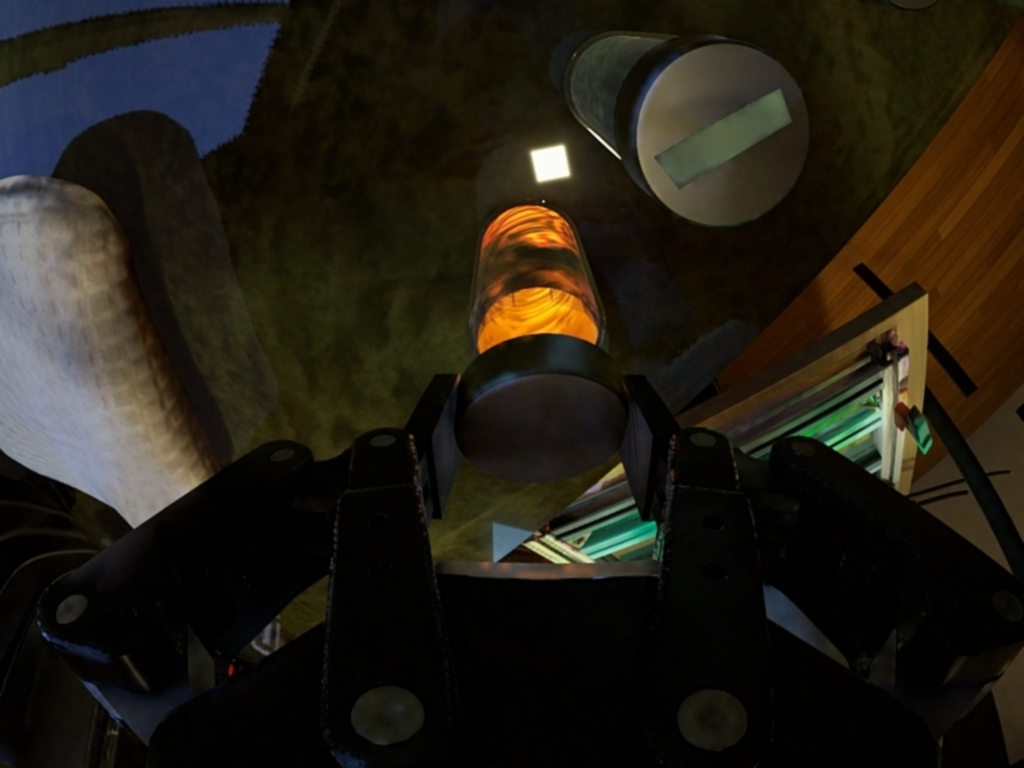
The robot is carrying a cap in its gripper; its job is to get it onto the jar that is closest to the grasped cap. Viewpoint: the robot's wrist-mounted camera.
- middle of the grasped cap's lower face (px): [540, 399]
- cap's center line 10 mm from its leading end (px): [543, 428]
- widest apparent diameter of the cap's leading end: 169 px
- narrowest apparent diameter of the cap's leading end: 116 px
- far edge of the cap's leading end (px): [547, 449]
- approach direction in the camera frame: [-0.04, -0.69, 0.73]
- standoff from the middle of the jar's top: 11.0 mm
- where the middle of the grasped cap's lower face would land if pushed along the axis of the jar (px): [537, 371]
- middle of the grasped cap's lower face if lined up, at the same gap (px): [543, 386]
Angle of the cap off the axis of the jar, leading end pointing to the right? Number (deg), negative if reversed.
1
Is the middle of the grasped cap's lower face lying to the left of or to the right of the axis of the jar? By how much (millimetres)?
left, 1.2 mm
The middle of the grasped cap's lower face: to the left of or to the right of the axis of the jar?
left
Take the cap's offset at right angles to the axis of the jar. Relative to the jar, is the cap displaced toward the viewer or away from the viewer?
Away from the viewer
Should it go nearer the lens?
Yes
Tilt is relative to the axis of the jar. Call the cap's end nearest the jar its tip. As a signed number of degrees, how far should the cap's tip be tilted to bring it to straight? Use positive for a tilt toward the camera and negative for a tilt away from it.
-2°
